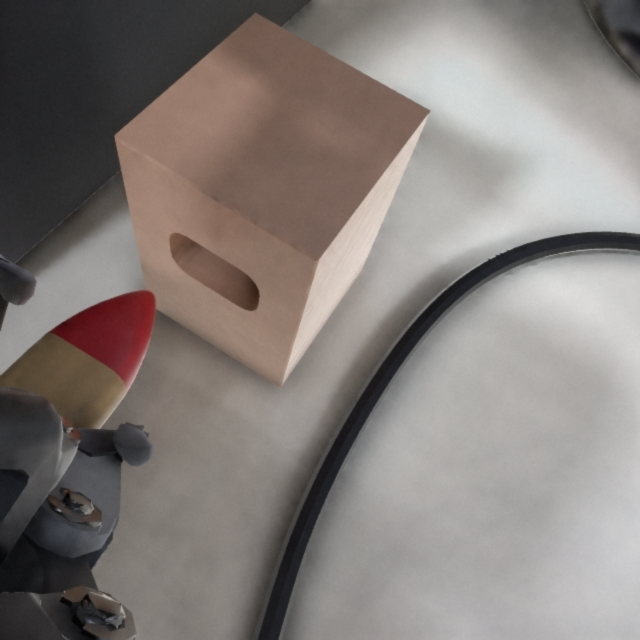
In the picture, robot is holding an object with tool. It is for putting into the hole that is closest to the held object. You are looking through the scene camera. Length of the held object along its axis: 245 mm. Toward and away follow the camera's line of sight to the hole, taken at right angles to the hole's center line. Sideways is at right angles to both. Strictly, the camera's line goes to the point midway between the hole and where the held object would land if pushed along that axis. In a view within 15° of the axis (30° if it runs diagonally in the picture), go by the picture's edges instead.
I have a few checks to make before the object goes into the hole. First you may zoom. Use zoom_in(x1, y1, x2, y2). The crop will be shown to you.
zoom_in(50, 170, 320, 440)
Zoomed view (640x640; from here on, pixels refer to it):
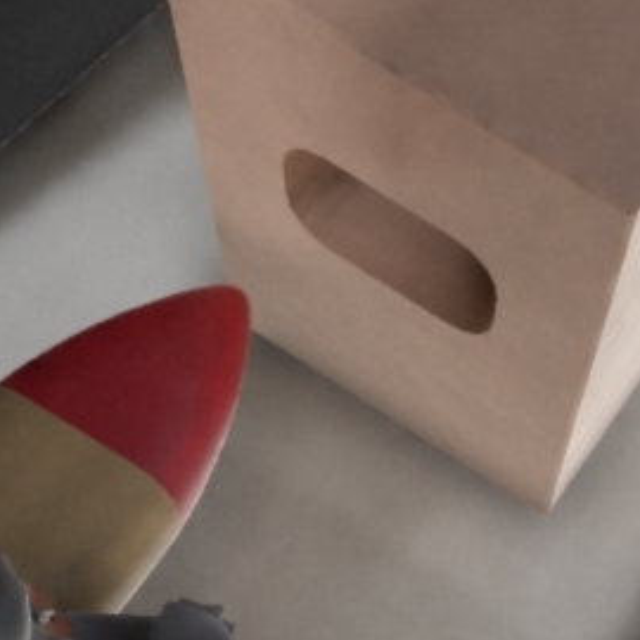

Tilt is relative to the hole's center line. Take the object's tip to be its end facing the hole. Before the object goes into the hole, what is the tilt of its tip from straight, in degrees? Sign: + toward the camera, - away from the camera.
-5.1°

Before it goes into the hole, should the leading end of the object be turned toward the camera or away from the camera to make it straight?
toward
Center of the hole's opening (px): [388, 244]
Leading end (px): [238, 294]
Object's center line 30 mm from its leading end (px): [52, 497]
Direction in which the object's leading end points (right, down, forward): [0.47, -0.70, 0.54]

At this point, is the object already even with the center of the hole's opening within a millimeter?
No
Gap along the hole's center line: 15.1 mm
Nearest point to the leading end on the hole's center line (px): [308, 338]
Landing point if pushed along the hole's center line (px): [321, 202]
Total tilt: 5.1°
